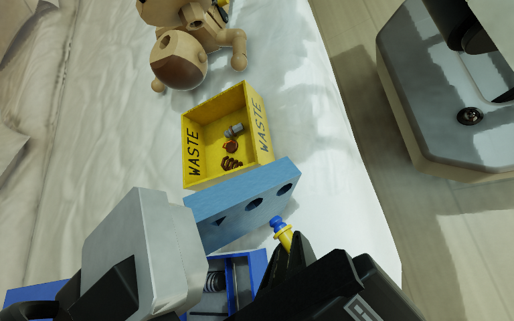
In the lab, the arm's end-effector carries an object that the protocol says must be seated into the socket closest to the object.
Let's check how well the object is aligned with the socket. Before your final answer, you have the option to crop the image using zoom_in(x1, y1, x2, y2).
zoom_in(230, 170, 330, 270)
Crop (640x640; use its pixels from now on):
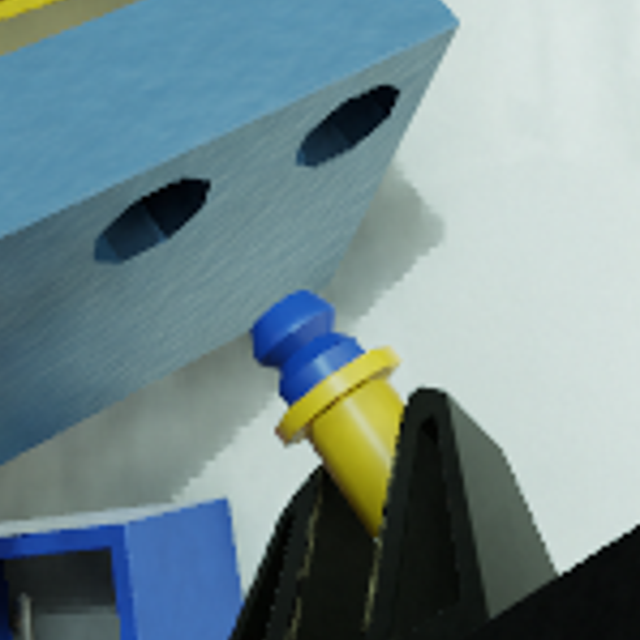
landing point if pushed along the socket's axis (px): (203, 198)
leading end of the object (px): (279, 310)
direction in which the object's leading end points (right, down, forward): [-0.54, -0.71, 0.45]
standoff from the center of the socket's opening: 20.8 mm
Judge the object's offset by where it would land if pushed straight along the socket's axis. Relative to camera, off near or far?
Far
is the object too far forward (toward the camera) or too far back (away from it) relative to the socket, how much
too far back, 4.2 mm
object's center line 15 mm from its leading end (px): (340, 398)
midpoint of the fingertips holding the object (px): (393, 456)
